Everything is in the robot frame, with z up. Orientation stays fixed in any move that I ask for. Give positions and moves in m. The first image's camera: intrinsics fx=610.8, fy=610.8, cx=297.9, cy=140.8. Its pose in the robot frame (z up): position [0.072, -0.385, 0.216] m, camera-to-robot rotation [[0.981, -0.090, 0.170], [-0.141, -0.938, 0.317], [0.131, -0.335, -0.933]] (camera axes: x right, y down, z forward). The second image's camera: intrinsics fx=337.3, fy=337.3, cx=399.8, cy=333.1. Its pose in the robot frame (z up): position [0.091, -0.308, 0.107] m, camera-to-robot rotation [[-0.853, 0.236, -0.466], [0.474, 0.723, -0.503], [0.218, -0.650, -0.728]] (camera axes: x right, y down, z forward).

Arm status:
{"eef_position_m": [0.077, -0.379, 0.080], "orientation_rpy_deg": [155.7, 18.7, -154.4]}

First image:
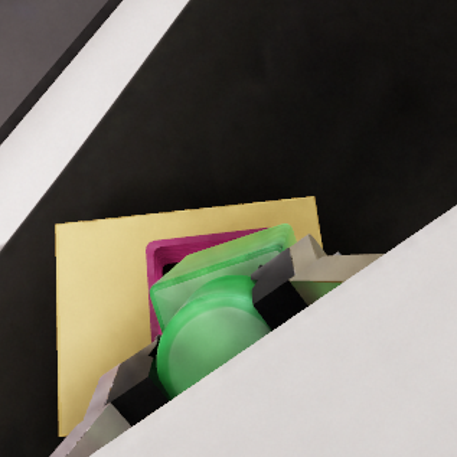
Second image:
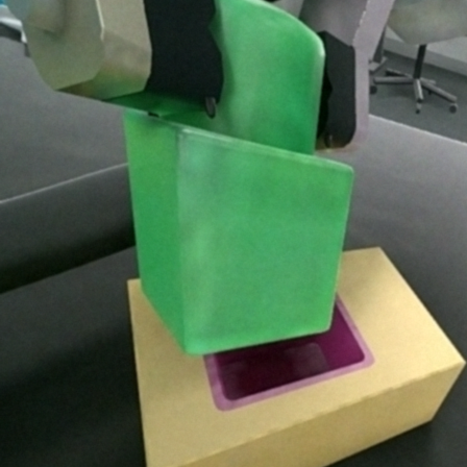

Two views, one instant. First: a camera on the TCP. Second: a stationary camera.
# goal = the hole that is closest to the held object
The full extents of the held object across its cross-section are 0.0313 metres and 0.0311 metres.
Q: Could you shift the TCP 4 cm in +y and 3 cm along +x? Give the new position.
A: [0.107, -0.339, 0.080]
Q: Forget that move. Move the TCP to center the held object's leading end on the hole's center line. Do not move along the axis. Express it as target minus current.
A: [-0.010, 0.000, 0.000]
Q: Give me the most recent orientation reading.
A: [155.7, 18.7, -154.4]
